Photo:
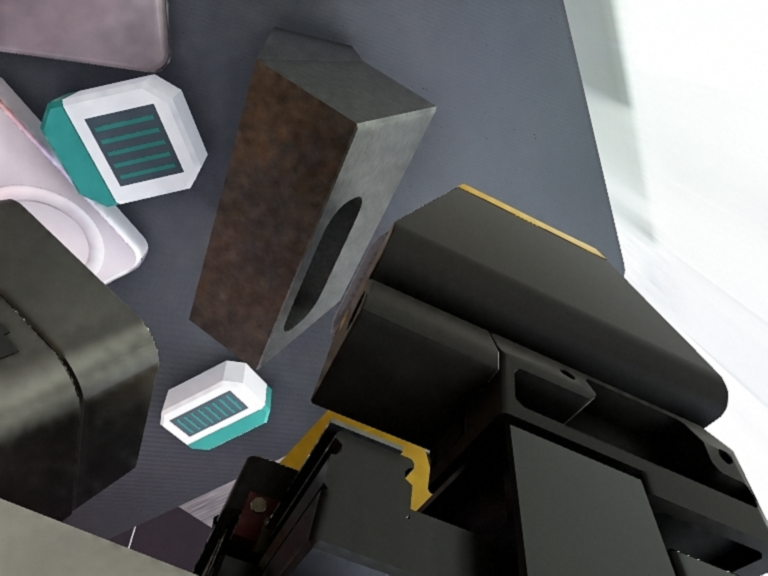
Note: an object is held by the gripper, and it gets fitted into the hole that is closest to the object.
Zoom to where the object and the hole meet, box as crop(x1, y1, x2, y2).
crop(190, 70, 490, 370)
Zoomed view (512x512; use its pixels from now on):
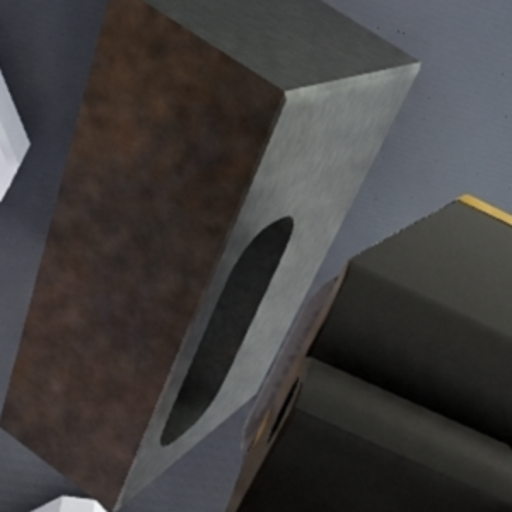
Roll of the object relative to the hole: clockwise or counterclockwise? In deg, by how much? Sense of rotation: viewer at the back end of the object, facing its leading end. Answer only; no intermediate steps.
counterclockwise, 0.5°
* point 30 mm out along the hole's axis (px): (350, 427)
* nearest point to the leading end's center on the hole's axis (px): (273, 373)
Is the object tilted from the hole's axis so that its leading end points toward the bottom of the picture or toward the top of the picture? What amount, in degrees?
up, 1.4°
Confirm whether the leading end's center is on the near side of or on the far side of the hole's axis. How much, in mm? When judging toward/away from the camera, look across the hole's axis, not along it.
near side, 1.9 mm
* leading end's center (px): (282, 357)
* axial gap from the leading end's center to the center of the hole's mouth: 11.9 mm
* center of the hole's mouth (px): (224, 338)
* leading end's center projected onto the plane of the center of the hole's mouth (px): (232, 322)
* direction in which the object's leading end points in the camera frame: [-0.80, -0.58, 0.17]
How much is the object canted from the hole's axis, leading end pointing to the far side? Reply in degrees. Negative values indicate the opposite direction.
1.5
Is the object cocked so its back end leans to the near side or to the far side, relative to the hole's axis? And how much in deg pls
near side, 1.5°
